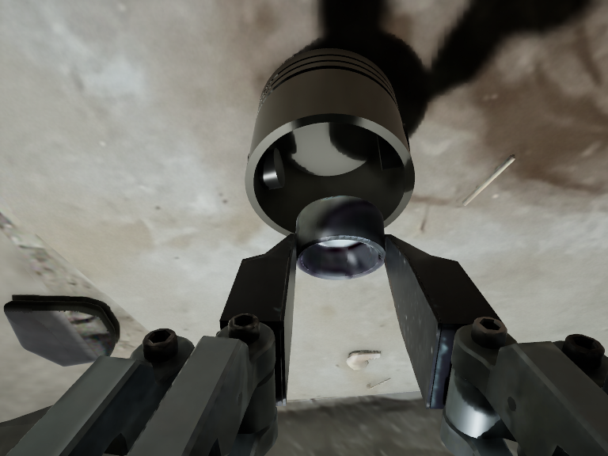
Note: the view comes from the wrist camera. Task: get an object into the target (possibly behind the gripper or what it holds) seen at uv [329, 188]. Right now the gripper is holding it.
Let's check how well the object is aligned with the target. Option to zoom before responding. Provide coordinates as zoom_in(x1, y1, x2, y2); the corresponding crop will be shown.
zoom_in(200, 0, 510, 310)
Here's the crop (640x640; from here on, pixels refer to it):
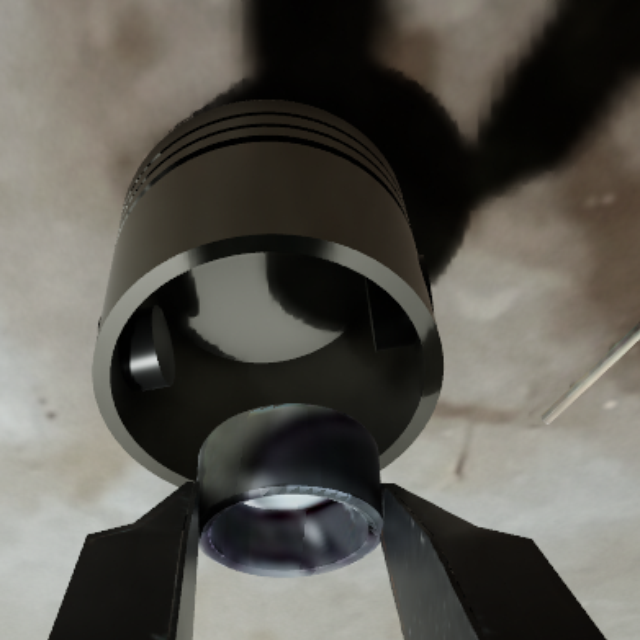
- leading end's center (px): (287, 455)
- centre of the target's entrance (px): (266, 389)
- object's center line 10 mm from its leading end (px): (289, 507)
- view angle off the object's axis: 56.2°
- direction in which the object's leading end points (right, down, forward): [0.01, -0.84, 0.54]
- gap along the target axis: 14.1 mm
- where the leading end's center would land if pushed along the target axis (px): (284, 399)
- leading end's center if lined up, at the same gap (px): (267, 445)
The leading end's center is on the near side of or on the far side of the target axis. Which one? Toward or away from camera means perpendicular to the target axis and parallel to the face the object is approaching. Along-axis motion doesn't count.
far side
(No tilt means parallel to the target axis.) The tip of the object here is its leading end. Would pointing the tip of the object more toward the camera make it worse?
Yes
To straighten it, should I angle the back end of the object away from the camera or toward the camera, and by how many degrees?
Toward the camera, 11.0 degrees
